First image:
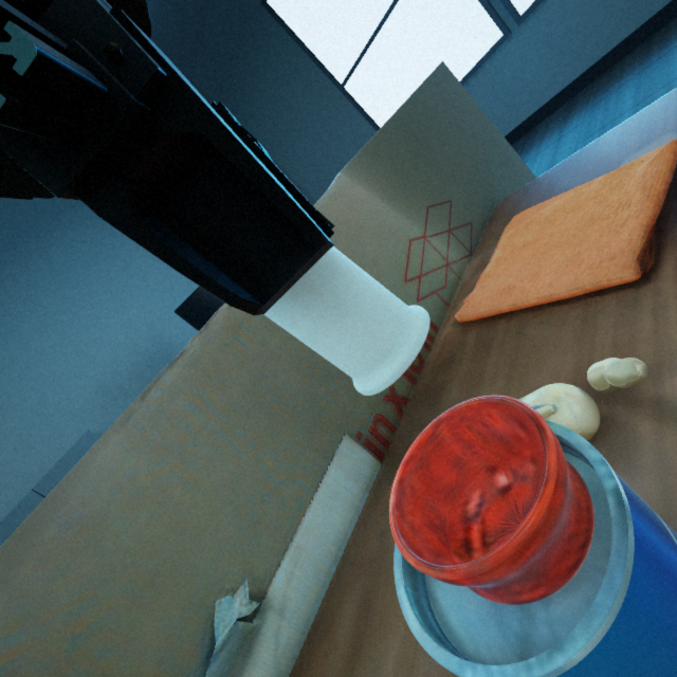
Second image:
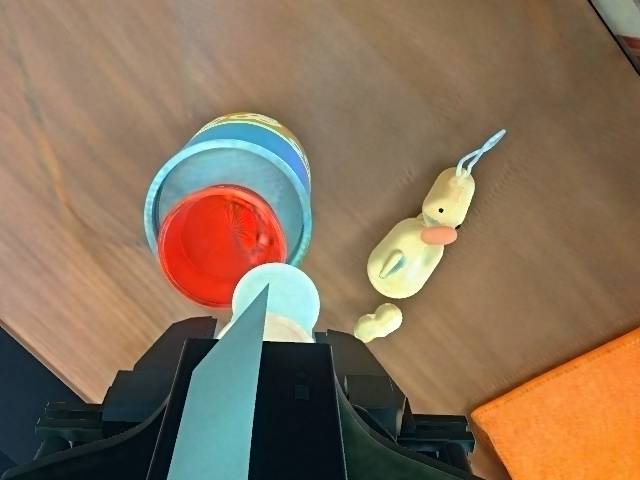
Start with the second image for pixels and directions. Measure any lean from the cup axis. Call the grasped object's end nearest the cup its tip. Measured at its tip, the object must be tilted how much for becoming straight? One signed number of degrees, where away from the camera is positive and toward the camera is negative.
-4°
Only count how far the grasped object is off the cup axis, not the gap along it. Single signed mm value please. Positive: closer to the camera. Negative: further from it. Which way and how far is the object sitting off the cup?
-4.2
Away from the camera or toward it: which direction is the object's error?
Away from the camera.
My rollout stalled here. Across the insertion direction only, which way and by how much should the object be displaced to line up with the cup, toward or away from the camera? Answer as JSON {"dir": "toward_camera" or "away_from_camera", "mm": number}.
{"dir": "toward_camera", "mm": 4.2}
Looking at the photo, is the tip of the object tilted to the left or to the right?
To the right.
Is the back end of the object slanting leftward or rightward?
It slants leftward.
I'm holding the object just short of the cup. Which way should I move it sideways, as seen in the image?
Left.
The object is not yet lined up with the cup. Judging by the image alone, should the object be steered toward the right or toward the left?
Toward the left
